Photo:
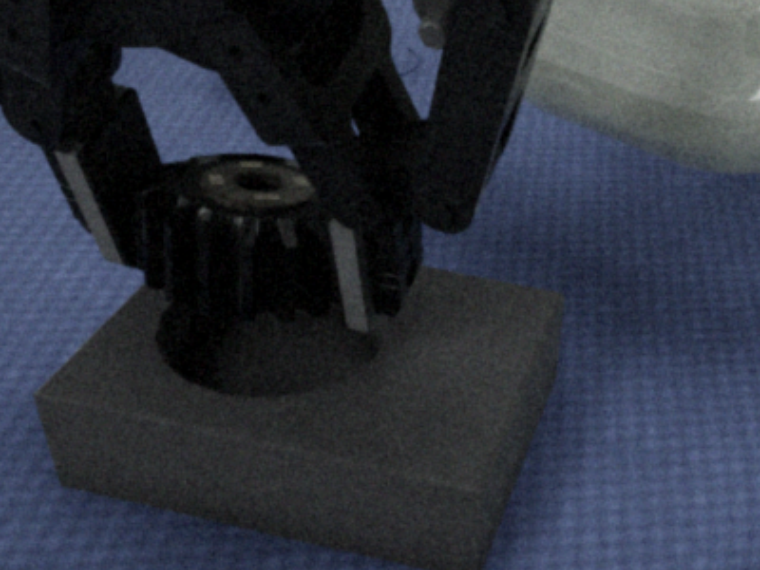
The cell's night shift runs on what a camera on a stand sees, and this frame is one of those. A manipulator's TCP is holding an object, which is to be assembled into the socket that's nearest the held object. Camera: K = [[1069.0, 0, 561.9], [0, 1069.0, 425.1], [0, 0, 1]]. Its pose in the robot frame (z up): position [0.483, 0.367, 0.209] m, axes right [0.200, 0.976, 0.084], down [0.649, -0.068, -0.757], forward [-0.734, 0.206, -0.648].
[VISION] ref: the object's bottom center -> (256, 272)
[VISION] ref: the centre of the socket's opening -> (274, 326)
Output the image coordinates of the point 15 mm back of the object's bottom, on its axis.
(258, 212)
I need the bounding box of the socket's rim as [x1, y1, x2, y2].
[155, 266, 386, 396]
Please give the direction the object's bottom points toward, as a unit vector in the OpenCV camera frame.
[-0.18, 0.83, 0.54]
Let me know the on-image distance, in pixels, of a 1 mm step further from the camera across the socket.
2.5
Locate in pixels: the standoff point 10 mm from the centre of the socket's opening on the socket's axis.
(270, 291)
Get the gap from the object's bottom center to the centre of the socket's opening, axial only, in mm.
10 mm
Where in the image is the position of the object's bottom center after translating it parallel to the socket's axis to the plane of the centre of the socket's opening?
(261, 308)
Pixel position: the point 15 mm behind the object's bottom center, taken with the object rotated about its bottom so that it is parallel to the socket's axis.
(250, 215)
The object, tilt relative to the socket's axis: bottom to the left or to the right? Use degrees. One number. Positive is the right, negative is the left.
-7
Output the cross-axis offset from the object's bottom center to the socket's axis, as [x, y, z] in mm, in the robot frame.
[7.8, 3.0, 0.0]
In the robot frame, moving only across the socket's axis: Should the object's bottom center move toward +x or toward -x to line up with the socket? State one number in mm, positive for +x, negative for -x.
8
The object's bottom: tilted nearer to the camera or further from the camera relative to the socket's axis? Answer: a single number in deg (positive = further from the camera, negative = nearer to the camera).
-6
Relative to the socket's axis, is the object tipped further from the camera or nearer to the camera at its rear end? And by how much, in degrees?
Further, 6 degrees
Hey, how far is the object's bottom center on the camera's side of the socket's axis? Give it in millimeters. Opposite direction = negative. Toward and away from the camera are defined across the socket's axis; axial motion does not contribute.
-8
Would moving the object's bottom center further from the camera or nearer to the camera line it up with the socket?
Nearer
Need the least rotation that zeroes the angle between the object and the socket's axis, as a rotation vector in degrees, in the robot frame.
[7, 6, 0]
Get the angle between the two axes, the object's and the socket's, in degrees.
9 degrees
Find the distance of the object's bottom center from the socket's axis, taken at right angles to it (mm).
8 mm
